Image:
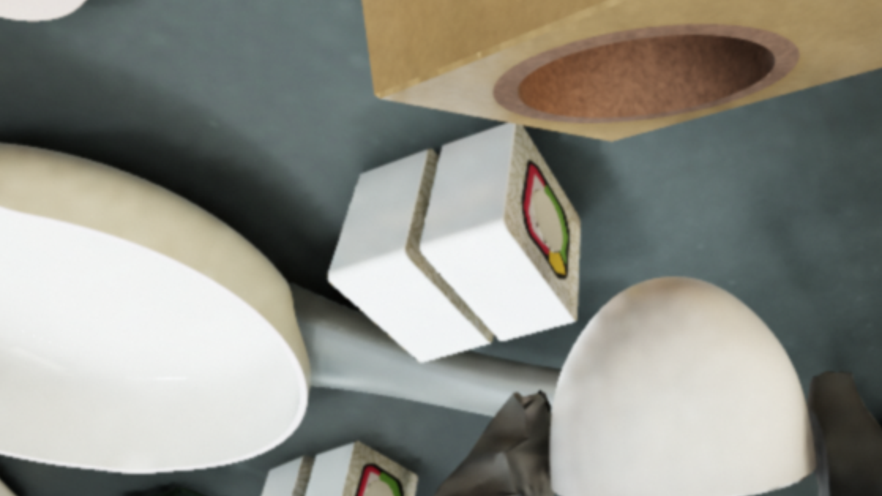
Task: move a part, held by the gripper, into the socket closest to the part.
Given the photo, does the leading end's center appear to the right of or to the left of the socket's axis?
Left
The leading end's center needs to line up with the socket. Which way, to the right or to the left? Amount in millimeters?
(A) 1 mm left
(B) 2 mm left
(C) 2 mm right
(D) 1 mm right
D
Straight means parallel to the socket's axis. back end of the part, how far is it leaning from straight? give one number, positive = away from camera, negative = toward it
-3°
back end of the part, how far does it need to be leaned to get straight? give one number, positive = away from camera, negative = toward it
+3°
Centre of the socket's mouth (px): x=646, y=82
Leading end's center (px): x=665, y=277
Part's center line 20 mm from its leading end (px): x=677, y=409
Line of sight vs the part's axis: 86°
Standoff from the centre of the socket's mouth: 29 mm
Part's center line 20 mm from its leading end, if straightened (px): x=681, y=408
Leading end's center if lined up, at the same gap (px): x=670, y=276
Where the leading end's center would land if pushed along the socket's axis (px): x=641, y=82
